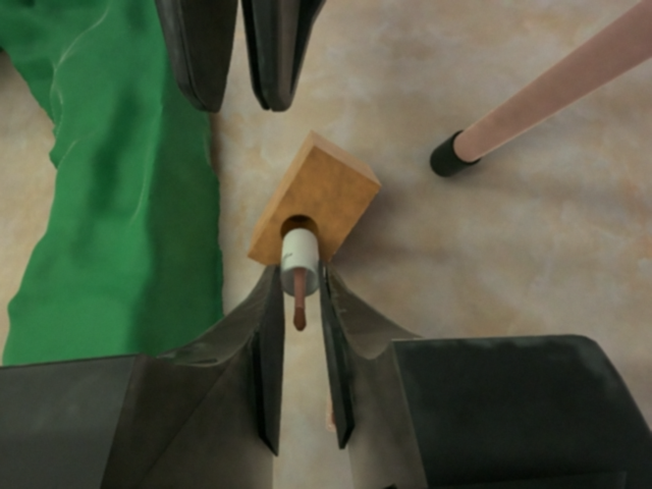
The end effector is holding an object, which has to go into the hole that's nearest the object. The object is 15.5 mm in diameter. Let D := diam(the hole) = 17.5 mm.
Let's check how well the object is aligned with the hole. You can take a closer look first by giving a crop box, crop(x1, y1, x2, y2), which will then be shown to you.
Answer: crop(220, 170, 380, 330)
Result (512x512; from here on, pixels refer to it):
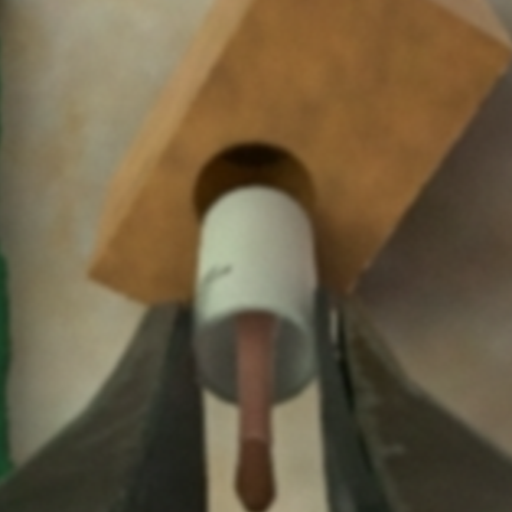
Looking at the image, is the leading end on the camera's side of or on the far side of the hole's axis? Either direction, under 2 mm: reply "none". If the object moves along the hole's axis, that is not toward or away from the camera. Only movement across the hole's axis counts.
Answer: far side
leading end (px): (256, 234)
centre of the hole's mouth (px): (254, 198)
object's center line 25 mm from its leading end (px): (256, 329)
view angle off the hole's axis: 26 degrees
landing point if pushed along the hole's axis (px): (256, 227)
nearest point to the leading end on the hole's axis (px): (254, 205)
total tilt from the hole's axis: 1 degree
